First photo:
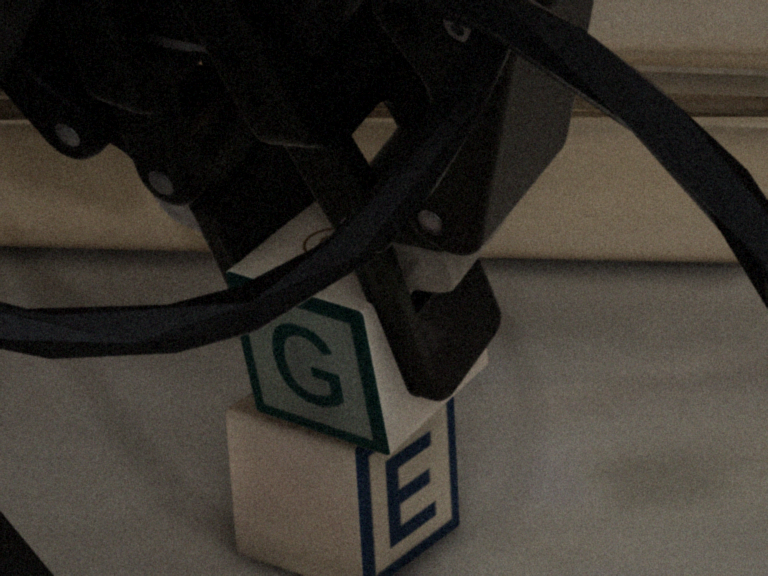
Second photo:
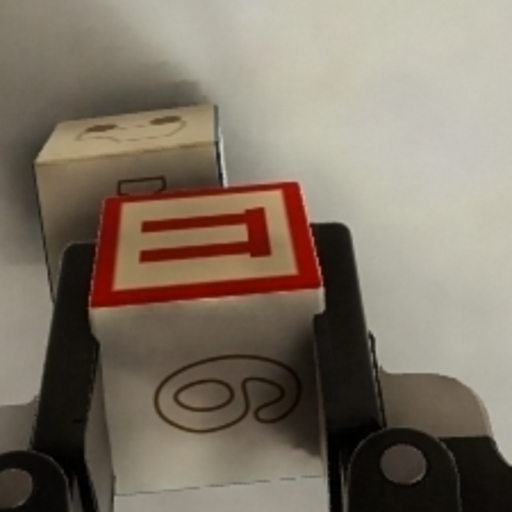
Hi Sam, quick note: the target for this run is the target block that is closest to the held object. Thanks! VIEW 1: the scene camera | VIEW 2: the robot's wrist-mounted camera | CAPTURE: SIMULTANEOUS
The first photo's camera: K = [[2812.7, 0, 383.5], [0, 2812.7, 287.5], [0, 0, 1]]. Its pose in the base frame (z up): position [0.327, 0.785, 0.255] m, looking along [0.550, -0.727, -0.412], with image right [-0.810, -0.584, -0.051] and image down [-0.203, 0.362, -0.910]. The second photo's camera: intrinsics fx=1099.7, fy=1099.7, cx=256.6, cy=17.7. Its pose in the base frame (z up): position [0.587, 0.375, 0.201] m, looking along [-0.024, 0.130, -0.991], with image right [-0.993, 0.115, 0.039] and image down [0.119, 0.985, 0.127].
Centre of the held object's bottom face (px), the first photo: [373, 388]
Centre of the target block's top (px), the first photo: [339, 394]
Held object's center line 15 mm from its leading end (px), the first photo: [359, 318]
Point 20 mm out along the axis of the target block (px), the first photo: [332, 293]
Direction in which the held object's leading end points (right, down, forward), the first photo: [0.16, 0.82, 0.55]
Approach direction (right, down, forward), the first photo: [0.05, 0.91, 0.41]
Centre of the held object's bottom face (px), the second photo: [208, 273]
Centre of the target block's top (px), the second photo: [136, 242]
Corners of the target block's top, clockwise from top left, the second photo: [29, 162], [219, 139], [241, 319], [55, 343]
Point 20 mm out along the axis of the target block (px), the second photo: [126, 288]
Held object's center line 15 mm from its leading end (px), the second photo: [211, 329]
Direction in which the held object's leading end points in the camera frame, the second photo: [-0.07, -0.31, 0.95]
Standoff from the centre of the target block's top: 6 mm
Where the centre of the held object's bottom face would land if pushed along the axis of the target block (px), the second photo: [209, 260]
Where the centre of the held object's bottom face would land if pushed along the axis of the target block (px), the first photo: [375, 418]
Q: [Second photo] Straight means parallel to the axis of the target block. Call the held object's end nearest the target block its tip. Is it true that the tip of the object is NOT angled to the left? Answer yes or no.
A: no
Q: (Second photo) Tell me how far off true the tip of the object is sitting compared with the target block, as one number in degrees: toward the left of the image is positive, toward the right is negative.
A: 3°
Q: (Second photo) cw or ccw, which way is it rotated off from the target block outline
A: cw
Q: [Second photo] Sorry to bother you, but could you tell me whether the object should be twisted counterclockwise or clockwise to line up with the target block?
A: Counterclockwise
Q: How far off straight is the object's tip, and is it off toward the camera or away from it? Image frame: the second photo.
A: 11°, toward the camera
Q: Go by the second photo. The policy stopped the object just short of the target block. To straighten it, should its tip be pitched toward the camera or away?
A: Its tip should be pitched away from the camera.
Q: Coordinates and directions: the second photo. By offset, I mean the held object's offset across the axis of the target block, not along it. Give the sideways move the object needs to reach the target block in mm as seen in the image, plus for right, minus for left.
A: -12 mm
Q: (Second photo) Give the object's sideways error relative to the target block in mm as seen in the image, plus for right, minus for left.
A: +12 mm
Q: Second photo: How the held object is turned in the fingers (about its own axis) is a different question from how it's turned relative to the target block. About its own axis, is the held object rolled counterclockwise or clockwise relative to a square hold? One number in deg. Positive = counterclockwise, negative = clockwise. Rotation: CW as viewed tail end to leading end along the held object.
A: 0
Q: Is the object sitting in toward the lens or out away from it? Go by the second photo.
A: out
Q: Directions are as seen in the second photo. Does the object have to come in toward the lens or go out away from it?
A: in
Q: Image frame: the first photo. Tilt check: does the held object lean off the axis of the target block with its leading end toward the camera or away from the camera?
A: Away
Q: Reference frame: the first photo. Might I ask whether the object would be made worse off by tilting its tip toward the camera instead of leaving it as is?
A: No
